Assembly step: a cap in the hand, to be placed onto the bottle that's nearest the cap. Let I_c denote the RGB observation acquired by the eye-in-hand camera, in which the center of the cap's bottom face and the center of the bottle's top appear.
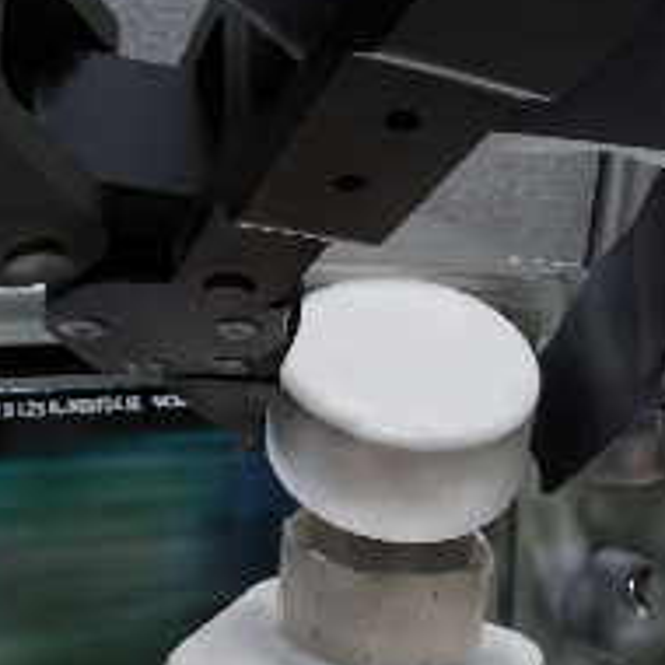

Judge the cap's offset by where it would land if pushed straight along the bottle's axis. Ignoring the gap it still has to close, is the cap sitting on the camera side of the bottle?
Yes

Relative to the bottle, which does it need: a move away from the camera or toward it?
away

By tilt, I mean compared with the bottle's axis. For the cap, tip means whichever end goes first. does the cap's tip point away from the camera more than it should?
yes

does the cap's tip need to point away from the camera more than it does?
no

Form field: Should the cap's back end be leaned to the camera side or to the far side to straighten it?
The back end should be leaned 26° to the far side.

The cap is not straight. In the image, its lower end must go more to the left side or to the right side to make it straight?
right
